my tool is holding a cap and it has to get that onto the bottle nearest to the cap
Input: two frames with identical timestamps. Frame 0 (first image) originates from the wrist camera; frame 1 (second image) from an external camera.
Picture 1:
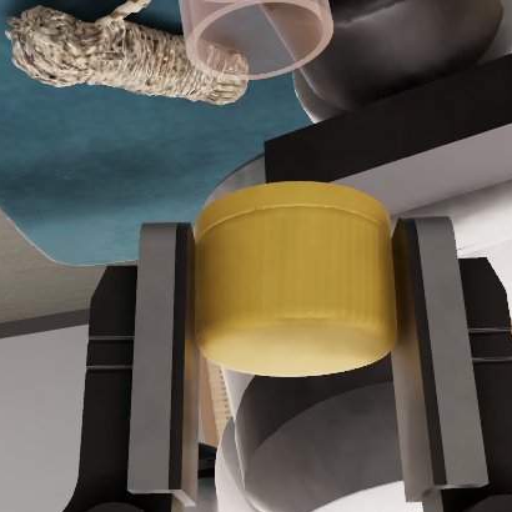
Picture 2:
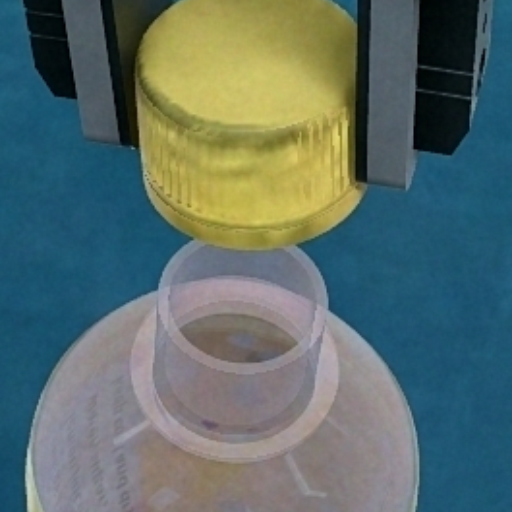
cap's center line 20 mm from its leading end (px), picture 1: (296,350)
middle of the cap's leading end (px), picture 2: (256,165)
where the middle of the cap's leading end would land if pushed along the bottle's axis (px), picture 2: (239,297)
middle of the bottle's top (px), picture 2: (242,299)
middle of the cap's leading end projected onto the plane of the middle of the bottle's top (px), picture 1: (256,42)
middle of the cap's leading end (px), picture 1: (292,228)

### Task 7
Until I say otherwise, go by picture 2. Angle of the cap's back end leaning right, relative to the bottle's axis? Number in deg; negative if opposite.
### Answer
-8

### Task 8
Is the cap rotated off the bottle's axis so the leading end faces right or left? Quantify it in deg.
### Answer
right, 8°
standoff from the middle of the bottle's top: 33.7 mm

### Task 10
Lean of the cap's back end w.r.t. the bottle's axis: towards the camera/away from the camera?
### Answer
away

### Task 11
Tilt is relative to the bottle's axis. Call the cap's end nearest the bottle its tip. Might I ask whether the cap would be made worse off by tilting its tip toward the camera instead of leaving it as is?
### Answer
Yes
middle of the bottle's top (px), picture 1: (260,42)
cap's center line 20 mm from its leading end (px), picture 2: (251,53)
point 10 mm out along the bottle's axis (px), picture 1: (270,94)

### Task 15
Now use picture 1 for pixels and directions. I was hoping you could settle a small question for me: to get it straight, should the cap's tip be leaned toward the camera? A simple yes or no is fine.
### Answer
Yes
